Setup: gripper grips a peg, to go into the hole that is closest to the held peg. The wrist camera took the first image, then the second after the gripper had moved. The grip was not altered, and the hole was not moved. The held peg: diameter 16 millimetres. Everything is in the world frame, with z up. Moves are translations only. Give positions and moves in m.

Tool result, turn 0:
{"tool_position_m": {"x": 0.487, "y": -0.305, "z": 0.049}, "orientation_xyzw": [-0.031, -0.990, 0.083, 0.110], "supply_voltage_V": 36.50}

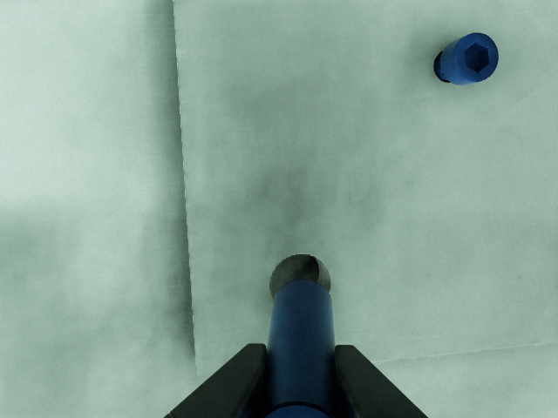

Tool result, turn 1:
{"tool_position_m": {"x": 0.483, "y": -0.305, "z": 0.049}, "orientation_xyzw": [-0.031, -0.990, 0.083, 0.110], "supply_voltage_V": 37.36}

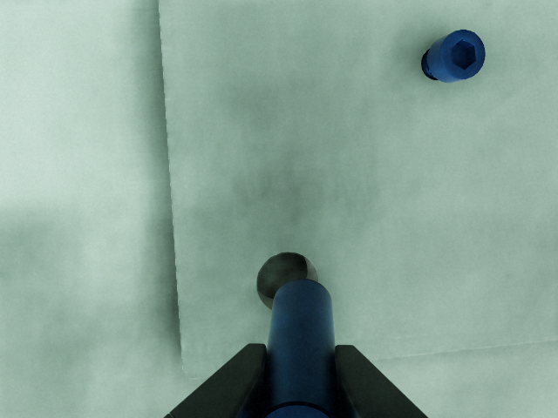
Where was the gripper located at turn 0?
{"x": 0.487, "y": -0.305, "z": 0.049}
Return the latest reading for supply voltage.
37.36 V
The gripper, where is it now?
{"x": 0.483, "y": -0.305, "z": 0.049}
